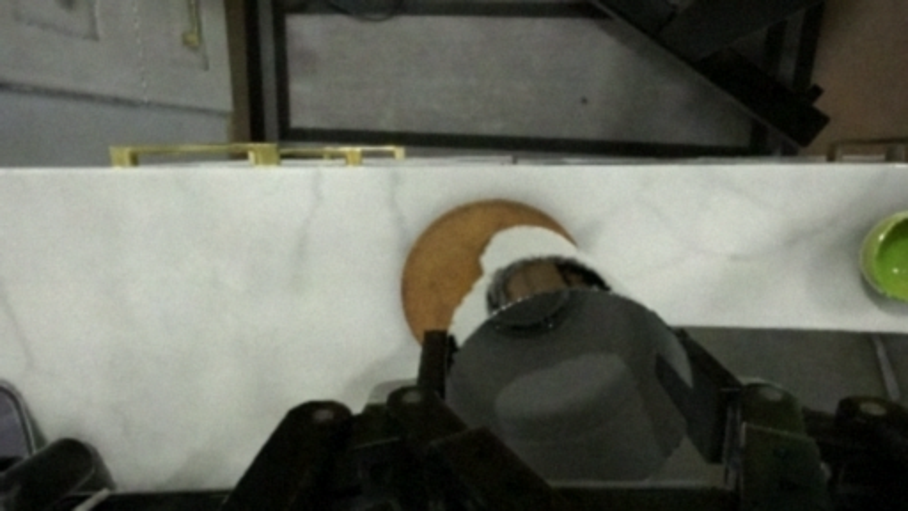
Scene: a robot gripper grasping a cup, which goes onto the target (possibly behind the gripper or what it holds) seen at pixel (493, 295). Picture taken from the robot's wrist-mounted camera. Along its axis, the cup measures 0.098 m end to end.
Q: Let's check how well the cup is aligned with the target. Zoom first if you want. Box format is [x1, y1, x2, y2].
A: [270, 70, 700, 500]
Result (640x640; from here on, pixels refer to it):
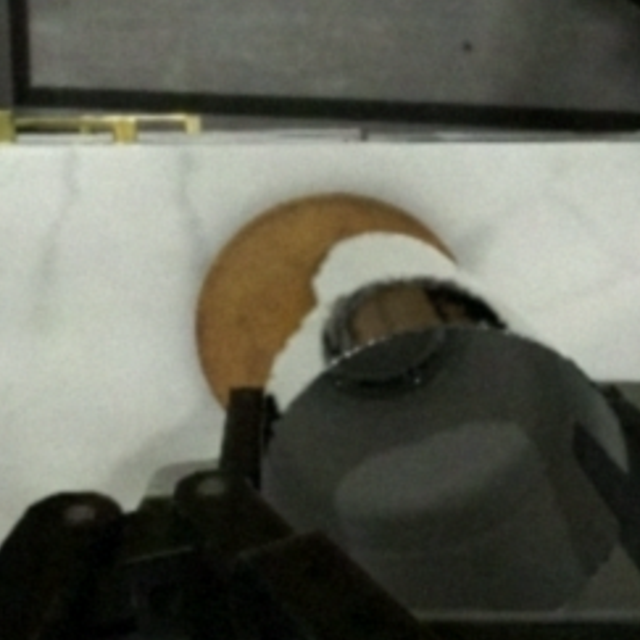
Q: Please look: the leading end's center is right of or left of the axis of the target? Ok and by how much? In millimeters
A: 14 mm right
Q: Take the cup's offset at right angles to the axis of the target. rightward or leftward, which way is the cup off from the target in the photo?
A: rightward
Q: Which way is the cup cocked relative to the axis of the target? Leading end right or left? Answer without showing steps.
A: Left
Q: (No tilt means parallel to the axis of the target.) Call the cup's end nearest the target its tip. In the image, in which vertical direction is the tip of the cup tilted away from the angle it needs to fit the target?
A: Up
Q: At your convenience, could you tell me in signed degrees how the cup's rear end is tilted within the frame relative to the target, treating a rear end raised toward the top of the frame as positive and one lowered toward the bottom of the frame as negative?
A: -5.6°
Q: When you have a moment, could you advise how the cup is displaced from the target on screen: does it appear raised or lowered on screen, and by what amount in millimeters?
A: Raised, 16 mm
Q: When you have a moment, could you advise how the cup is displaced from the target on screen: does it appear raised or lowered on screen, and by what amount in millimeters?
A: Raised, 16 mm
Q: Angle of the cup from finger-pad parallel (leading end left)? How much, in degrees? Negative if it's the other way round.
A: -0.5
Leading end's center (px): (374, 316)
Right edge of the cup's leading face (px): (452, 315)
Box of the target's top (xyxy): [194, 195, 475, 466]
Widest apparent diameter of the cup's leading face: 158 px
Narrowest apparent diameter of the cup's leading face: 147 px
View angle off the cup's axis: 21.0°
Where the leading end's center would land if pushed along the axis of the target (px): (373, 292)
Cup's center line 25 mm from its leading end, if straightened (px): (374, 338)
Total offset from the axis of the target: 21 mm
